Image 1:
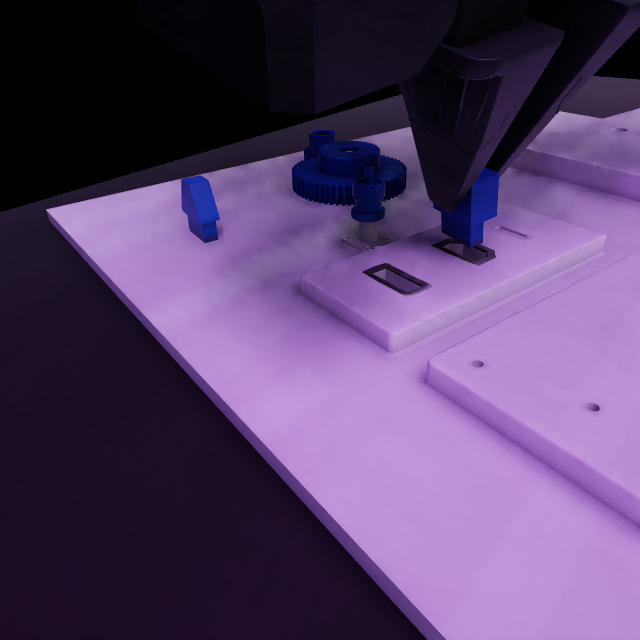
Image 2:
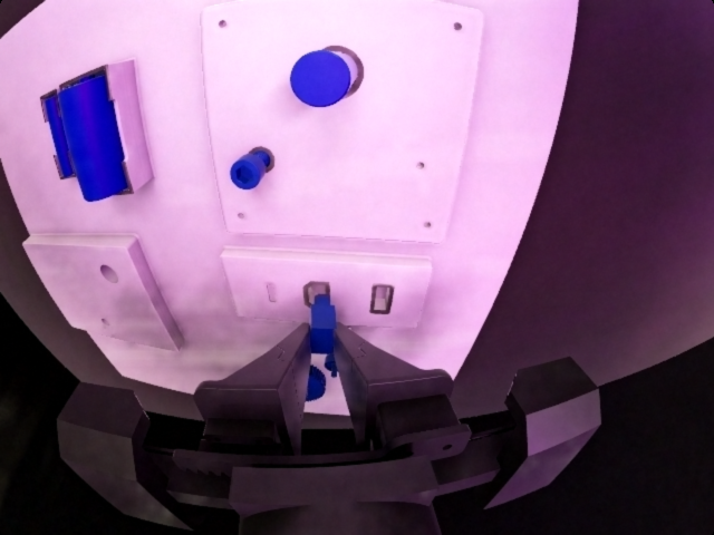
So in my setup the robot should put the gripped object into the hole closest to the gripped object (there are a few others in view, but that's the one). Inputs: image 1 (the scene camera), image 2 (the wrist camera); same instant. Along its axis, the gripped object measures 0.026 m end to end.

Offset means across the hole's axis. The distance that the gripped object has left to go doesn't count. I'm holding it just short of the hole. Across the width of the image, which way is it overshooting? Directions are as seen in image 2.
To the right.

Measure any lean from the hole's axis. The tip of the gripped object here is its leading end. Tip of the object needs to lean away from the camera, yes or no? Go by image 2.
No

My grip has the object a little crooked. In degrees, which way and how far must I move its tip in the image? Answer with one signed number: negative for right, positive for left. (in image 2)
-8.2°
